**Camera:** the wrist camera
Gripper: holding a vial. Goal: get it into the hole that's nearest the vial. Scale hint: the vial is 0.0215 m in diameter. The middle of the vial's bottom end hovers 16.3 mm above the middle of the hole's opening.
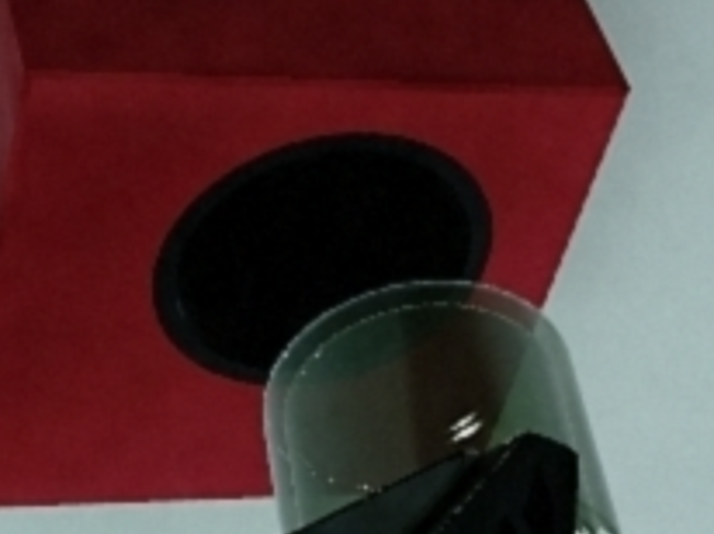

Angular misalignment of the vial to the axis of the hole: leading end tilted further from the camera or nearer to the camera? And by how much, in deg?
4° further
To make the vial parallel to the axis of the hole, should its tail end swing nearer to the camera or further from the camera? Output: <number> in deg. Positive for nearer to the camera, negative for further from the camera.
-4
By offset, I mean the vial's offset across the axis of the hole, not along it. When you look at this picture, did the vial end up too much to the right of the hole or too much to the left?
right
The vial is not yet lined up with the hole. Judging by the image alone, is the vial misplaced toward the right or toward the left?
Toward the right
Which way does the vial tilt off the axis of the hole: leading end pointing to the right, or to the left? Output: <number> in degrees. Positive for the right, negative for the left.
+6
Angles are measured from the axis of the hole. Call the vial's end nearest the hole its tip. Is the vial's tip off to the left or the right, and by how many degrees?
The right, 6°
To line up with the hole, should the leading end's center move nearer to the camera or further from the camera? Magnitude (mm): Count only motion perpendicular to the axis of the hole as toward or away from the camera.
2.5 mm further
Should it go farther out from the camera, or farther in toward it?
Farther out from the camera, 2.5 mm.
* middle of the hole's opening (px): (325, 265)
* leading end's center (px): (417, 389)
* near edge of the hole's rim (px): (287, 162)
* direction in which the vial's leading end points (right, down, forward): [-0.16, -0.70, 0.69]
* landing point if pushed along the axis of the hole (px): (359, 228)
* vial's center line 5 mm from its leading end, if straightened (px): (436, 443)
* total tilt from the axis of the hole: 7°
